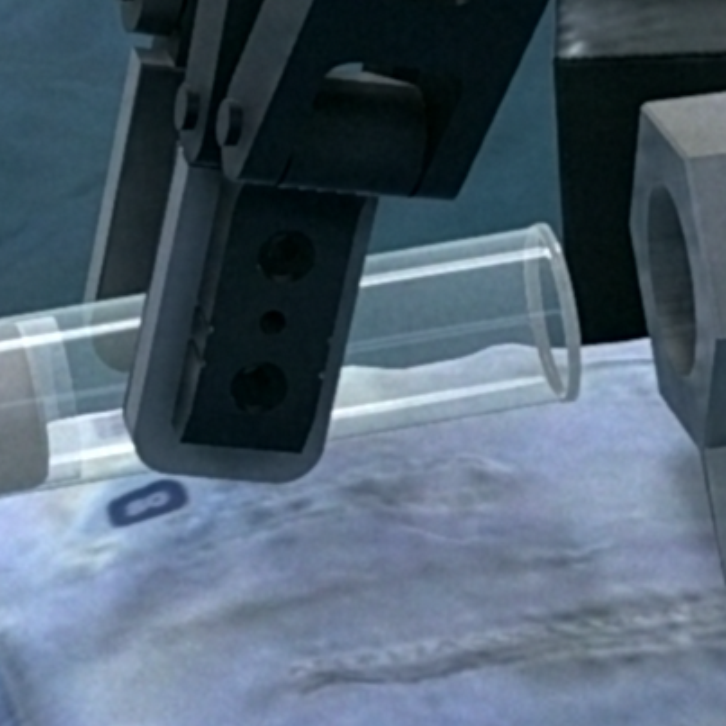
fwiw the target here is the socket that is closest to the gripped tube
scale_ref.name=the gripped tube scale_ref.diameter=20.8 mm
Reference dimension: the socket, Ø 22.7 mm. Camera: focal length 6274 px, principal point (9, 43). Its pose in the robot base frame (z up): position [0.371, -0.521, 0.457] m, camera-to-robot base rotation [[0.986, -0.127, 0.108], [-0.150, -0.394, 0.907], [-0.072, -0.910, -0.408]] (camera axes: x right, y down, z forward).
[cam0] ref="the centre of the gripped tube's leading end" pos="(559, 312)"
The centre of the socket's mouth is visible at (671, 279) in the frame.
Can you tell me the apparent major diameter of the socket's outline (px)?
198 px

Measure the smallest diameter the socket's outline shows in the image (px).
41 px

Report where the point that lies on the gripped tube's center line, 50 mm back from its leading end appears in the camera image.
(131, 385)

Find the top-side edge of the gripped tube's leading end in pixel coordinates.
(543, 222)

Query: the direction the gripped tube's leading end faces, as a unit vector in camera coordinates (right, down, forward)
[0.98, -0.16, 0.11]

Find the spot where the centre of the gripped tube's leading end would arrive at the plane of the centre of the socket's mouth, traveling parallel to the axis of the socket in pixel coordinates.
(672, 297)

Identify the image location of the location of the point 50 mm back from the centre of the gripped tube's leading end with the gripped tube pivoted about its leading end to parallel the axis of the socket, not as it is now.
(128, 370)

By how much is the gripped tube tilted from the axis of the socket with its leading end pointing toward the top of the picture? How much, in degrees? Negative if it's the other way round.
2

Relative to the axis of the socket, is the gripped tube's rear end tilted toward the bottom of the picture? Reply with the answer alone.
Yes

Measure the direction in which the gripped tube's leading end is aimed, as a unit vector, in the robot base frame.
[1.00, 0.02, 0.03]

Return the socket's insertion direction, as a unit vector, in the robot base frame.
[1.00, 0.00, 0.00]

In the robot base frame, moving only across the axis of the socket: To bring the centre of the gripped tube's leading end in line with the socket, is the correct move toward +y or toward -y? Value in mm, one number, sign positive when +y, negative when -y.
0.3

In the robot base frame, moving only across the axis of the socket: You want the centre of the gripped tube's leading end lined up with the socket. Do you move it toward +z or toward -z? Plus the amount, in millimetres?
+z, 2.1 mm
